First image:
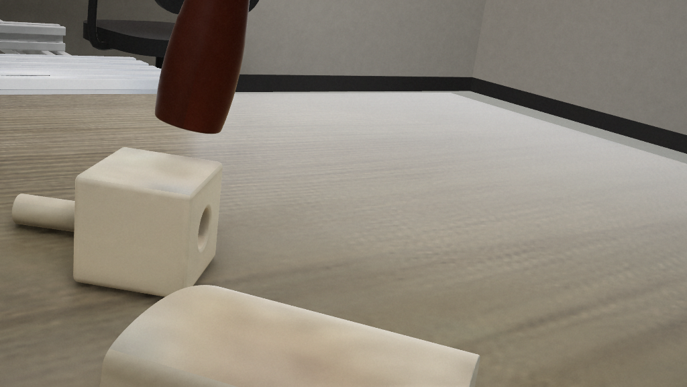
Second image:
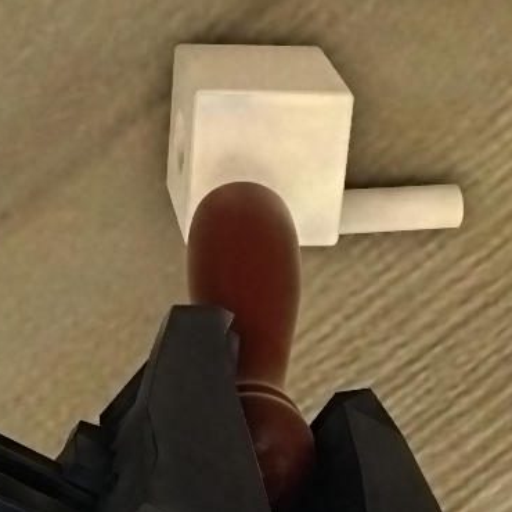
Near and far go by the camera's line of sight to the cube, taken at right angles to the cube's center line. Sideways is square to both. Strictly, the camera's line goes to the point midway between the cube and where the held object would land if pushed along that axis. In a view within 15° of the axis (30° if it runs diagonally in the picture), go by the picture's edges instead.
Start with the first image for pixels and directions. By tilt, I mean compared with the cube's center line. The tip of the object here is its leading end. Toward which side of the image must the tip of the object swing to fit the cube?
Right

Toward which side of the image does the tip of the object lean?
Left

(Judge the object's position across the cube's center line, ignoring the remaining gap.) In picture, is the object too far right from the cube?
Yes

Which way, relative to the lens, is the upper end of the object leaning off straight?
Away from the lens

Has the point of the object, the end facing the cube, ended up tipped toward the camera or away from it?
Toward the camera

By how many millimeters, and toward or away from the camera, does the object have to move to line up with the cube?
2.1 mm toward the camera.

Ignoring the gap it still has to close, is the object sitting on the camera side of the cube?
No
